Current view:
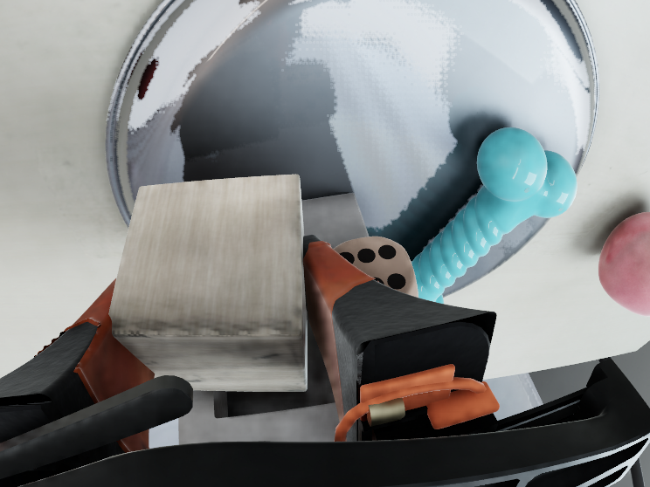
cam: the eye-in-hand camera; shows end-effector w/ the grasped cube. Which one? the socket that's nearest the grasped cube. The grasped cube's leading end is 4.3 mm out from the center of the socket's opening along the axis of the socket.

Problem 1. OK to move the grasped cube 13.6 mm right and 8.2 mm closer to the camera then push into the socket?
No. Swing the grasped cube's rear end 4° farther from the camera, pivoting on its leading end. Turn it 8° counterclockwise, as seen from its rear end. Then make that move, and slide it straight in.
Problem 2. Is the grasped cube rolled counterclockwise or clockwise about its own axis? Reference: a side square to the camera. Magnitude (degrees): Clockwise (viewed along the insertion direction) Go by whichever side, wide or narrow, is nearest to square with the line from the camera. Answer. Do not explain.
24° clockwise
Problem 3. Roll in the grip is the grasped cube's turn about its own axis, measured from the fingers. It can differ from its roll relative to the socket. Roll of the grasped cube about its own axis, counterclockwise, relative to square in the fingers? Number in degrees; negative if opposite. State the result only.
-11
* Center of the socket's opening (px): [283, 339]
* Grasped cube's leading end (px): [238, 324]
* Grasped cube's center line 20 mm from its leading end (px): [227, 298]
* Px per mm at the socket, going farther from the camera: 2.5
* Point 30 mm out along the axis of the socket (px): [273, 292]
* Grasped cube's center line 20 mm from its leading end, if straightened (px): [226, 294]
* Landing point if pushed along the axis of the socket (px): [240, 330]
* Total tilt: 4°
